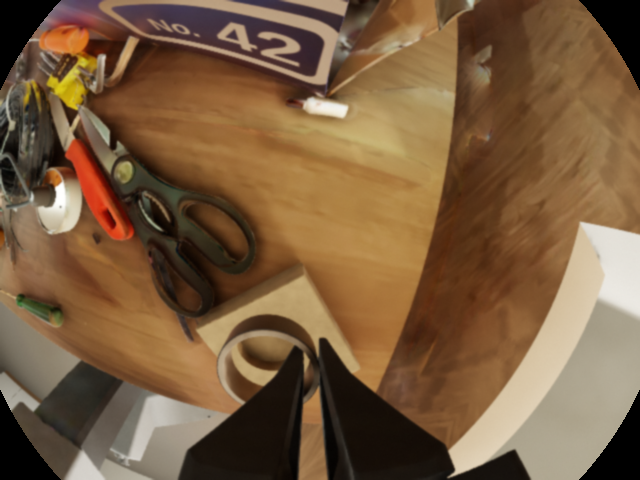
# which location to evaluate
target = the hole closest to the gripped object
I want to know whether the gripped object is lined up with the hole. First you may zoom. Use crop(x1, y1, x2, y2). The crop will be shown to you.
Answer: crop(150, 230, 400, 480)
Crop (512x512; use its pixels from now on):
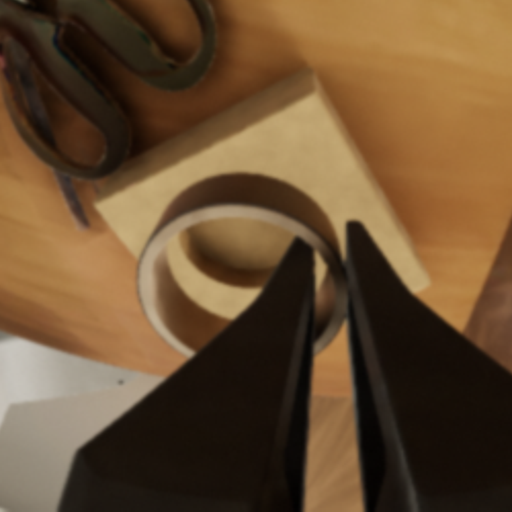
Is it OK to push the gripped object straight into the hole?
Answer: No. Swing the gripped object's back end 8° away from the camera, pivoting on its leading end. Shift the gripped object 21.1 mm away from the camera. Then guide it straight in.
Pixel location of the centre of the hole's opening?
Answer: [246, 237]
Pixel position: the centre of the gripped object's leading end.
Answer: [246, 258]
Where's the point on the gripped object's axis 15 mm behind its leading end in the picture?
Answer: [242, 291]
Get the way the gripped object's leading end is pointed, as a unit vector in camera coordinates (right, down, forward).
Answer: [-0.13, -0.04, 0.99]
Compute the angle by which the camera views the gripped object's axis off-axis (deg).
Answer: 30°
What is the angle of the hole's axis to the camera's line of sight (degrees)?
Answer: 36°
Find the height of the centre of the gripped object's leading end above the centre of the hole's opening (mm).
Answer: 38.0 mm
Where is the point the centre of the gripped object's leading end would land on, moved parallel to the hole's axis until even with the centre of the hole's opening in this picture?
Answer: [251, 181]
